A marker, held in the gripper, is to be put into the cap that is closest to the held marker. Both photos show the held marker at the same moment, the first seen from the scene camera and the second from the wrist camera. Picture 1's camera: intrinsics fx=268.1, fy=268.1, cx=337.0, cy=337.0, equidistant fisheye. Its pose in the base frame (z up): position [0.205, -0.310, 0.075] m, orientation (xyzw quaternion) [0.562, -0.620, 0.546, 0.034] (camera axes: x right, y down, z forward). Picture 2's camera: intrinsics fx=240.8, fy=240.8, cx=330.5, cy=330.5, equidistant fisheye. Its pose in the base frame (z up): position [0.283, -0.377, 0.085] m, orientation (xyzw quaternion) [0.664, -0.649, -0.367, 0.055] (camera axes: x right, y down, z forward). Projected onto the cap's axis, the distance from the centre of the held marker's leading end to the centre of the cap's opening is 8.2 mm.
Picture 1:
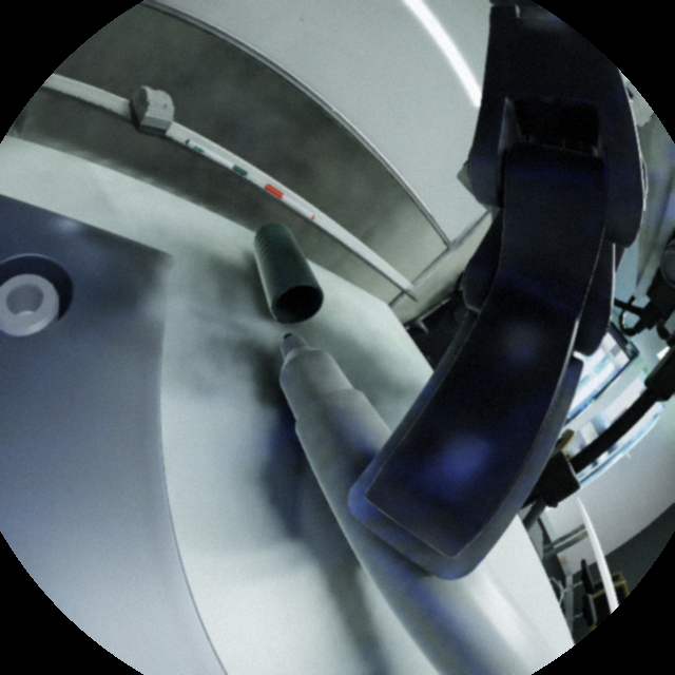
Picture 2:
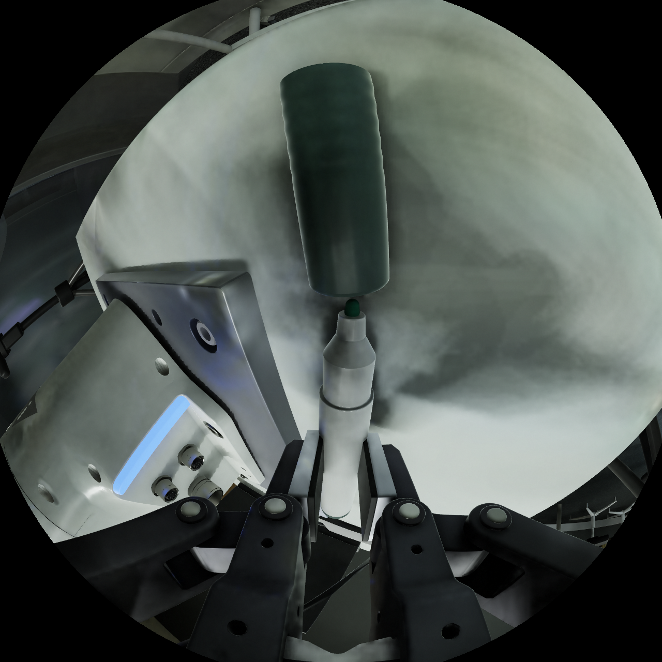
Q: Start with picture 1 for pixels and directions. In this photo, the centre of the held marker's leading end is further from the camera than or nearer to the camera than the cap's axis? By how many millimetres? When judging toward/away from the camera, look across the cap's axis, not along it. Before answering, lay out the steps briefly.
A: Picture 1: leading end at [287, 336], cap at [298, 304]
Picture 2: leading end at [352, 299], cap at [349, 280]
Let g be the gap along the axis, d the offset away from picture 1's camera, and s the offset to the right in picture 1
s ≈ -6.4 mm
In picture 1 it looks 7.3 mm out along the axis: 0.71 g + 0.7 d + 0.04 s = 7.3
In picture 2 it looks 5.0 mm out along the axis: 0.92 g - 0.11 d + 0.37 s = 5.0
Solving: g = 8.3 mm, d = 2.4 mm
=> Further, 2.4 mm

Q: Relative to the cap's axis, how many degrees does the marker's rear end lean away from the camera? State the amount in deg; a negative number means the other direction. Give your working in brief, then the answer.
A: If it were straight, the marker would be seen about 51° from end-on
It's seen about 41° from end-on
Its rear end leans 51 - 41 = 10° nearer to the camera, so its leading end points further from the camera
=> -10

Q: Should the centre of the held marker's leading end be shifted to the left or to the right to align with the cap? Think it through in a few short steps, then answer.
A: Leading end at [287, 336], cap at [298, 304]
Gap along the axis ≈ 8.2 mm
Pushed straight in, it lands at [281, 316]
Its miss has a component of 20.5 px to the left
Scale that way ≈ 3.2 px/mm
Offset = 20.5 / 3.2 = 6.4 mm
=> Right

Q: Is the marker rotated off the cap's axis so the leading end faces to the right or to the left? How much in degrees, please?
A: Left, 6°

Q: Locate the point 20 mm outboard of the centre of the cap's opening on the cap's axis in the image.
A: [319, 355]

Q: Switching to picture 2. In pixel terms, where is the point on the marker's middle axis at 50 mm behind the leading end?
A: [343, 432]

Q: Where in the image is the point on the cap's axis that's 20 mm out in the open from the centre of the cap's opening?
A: [354, 352]

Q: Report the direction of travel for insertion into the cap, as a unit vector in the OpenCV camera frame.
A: [-0.12, -0.82, -0.56]

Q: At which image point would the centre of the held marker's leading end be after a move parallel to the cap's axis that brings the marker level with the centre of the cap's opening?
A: [350, 268]
